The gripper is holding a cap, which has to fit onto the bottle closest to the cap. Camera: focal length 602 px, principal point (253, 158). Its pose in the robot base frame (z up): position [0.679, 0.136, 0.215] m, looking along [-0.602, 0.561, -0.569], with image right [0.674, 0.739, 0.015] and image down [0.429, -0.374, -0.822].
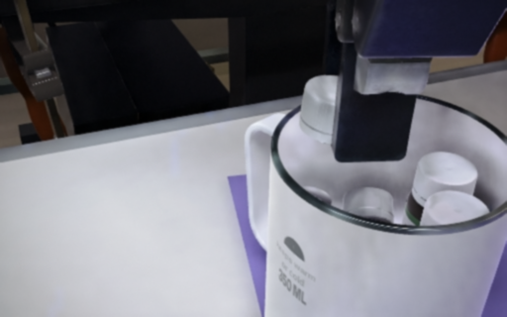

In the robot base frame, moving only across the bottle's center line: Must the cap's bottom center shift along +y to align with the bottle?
yes

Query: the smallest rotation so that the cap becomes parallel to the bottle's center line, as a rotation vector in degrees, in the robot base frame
[3, -2, 0]

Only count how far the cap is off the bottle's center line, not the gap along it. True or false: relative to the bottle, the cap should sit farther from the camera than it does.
True

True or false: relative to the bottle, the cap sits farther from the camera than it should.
False

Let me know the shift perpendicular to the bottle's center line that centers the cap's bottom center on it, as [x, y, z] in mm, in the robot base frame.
[-8.8, 1.8, 0.0]

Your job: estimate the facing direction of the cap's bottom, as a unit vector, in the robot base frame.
[-0.04, -0.06, -1.00]

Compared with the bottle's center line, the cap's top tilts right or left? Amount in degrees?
right, 4°

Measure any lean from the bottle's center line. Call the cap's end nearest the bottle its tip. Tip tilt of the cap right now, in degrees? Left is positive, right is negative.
+4°

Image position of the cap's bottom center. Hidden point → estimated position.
(332, 127)

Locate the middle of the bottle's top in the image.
(308, 200)

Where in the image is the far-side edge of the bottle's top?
(310, 186)

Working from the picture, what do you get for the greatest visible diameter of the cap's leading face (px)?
69 px

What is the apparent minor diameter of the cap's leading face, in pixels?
34 px

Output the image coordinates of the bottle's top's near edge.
(307, 214)

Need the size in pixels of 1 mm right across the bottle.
2.8

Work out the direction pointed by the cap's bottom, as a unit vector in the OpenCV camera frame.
[-0.08, 0.83, 0.56]

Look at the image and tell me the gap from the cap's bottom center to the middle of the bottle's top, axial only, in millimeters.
35.3 mm

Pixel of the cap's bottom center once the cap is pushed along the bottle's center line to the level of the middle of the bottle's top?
(323, 214)

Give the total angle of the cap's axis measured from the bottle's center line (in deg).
4°
